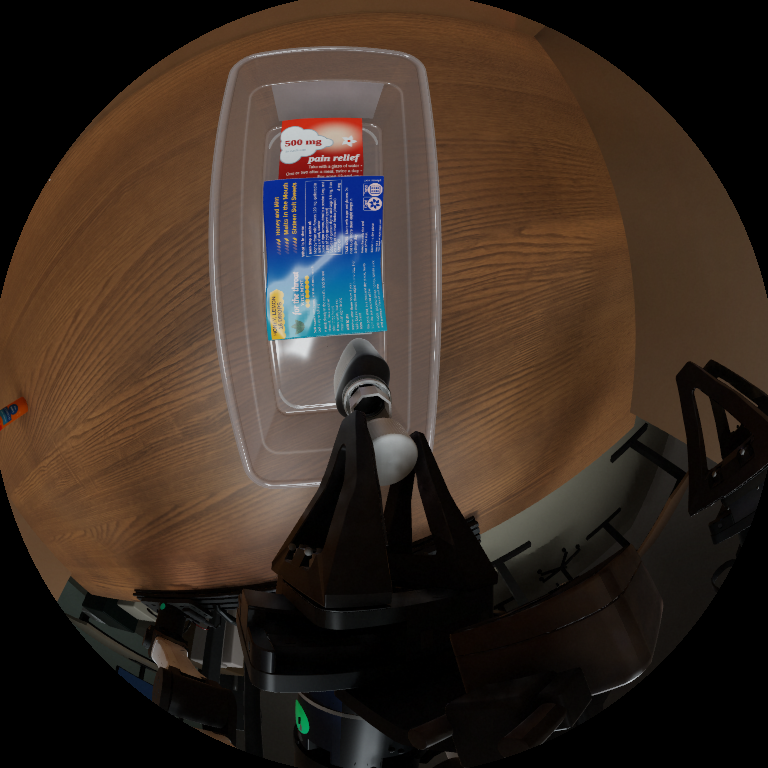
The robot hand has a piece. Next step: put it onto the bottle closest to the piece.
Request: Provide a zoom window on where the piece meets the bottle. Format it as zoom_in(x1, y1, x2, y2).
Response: zoom_in(300, 380, 420, 500)
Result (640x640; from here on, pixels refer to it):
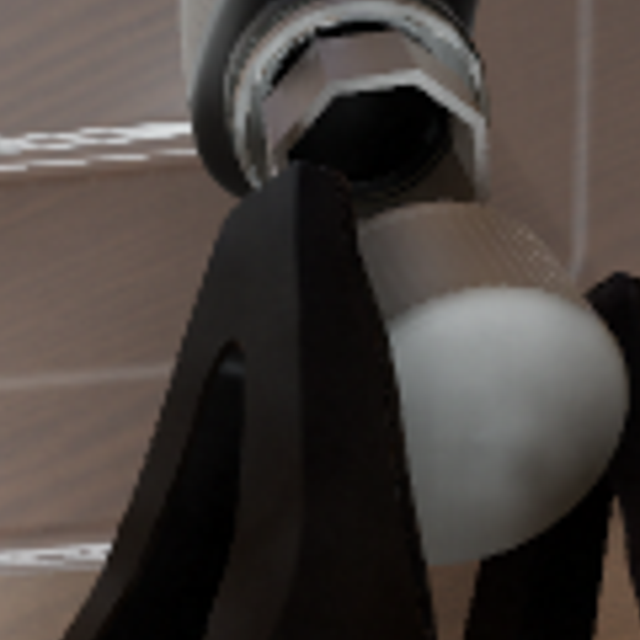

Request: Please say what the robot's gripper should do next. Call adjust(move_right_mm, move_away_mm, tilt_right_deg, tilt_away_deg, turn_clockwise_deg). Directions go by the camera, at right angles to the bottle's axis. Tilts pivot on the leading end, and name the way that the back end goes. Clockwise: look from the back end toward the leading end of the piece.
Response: adjust(2.4, -5.8, -6, -2, 0)
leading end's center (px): [419, 343]
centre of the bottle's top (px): [383, 175]
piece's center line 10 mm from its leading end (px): [454, 401]
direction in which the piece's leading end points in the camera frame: [-0.32, -0.32, 0.89]
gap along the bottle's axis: 23 mm
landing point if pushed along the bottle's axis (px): [378, 228]
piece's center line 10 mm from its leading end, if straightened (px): [441, 403]
